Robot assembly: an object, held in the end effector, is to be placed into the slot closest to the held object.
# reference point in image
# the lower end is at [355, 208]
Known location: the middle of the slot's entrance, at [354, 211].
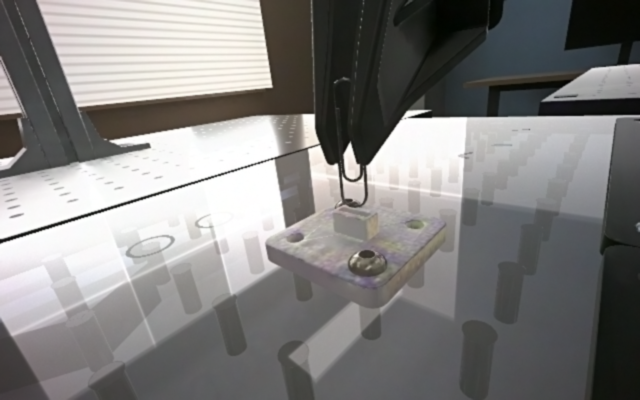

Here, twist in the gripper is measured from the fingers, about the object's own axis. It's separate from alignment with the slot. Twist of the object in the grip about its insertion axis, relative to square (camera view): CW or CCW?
CCW
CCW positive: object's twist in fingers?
+16°
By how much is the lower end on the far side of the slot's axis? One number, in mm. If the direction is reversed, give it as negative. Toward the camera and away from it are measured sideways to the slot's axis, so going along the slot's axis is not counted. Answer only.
0.6
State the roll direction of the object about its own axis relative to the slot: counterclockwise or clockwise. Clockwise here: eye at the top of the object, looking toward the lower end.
Counterclockwise
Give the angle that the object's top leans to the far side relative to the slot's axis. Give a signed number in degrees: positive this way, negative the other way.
0
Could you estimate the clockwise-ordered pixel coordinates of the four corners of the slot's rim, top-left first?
[338, 209], [343, 207], [370, 213], [366, 216]
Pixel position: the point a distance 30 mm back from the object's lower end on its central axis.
[346, 98]
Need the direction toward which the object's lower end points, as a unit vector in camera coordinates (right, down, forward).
[0.11, 0.93, 0.35]
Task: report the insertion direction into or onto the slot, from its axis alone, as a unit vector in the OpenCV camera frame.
[0.11, 0.93, 0.35]
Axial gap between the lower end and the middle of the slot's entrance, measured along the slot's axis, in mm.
0.9 mm
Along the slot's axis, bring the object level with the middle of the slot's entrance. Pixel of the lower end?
[355, 210]
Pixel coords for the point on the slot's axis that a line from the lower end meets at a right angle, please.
[353, 208]
